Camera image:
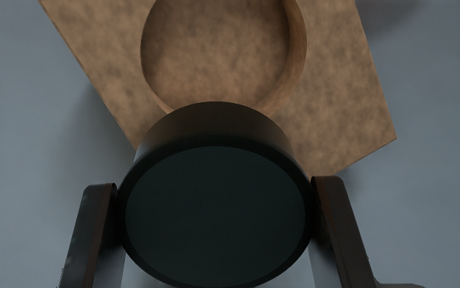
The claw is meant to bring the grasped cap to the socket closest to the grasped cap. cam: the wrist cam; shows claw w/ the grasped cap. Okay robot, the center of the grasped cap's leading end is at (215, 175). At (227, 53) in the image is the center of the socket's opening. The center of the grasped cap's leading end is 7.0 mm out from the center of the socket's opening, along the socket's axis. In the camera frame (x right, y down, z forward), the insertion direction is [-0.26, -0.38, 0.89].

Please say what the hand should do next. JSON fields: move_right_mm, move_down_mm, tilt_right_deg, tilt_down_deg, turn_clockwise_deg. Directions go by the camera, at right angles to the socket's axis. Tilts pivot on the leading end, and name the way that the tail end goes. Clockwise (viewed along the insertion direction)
{"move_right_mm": 5.1, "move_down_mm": -30.9, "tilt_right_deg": 13, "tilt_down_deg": -7, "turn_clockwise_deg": 0}
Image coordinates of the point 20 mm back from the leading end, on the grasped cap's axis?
(215, 223)
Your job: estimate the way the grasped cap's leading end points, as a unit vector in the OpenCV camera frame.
[-0.03, -0.50, 0.87]
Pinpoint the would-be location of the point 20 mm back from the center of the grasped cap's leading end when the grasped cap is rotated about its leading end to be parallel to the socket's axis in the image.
(235, 213)
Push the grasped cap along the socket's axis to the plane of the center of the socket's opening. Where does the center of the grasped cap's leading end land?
(210, 164)
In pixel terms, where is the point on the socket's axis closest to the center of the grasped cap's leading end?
(234, 59)
